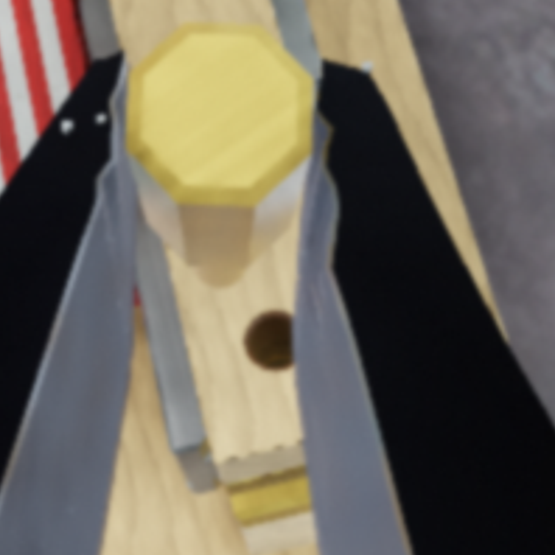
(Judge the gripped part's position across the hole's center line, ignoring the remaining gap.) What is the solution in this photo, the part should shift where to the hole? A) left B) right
B
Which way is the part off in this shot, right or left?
It's off to the left.
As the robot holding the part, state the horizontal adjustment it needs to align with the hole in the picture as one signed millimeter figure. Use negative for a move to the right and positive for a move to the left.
-4 mm
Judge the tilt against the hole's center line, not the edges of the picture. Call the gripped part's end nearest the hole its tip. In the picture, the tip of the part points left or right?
left
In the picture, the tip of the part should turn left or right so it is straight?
right
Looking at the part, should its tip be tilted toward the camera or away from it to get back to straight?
toward
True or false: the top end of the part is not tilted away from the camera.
True
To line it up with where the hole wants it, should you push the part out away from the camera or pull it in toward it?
Push out
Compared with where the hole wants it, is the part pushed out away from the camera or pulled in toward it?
Pulled in
